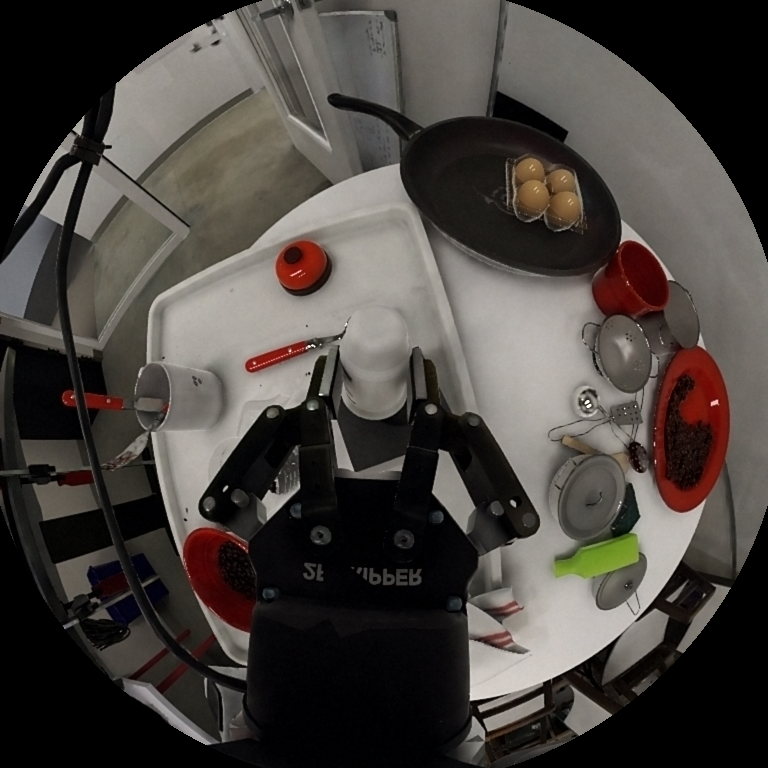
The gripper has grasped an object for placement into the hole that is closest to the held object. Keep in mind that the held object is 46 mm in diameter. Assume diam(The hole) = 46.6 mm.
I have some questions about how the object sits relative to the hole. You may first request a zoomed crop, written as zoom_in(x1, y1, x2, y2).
zoom_in(260, 270, 480, 490)
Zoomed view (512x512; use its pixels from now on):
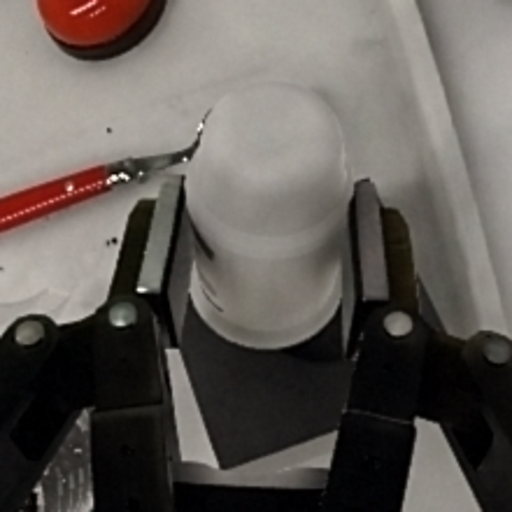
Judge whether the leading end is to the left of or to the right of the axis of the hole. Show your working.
Leading end at (266, 275), hole at (320, 297)
Gap along the axis ≈ 27.3 mm
Pushed straight in, it lands at (265, 310)
Its miss has a component of 52.7 px left
Scale that way ≈ 2.98 px/mm
Offset = 52.7 / 2.98 = 17.7 mm
Answer: left
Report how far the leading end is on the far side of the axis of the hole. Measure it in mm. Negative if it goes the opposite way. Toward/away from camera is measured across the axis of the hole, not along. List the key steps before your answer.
Leading end at (266, 275), hole at (320, 297)
Gap along the axis ≈ 27.3 mm
Pushed straight in, it lands at (265, 310)
Its miss has a component of 19.6 px to the near side
Scale that way ≈ 2.74 px/mm
Offset = 19.6 / 2.74 = 7.2 mm
Answer: -7.2
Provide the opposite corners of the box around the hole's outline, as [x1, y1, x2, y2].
[251, 237, 388, 362]
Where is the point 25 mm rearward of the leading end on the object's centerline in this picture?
(267, 232)
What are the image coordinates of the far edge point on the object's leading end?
(275, 209)
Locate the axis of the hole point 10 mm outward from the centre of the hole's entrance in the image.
(323, 284)
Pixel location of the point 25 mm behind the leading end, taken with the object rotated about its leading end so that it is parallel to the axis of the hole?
(267, 233)
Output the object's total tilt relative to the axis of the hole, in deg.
1
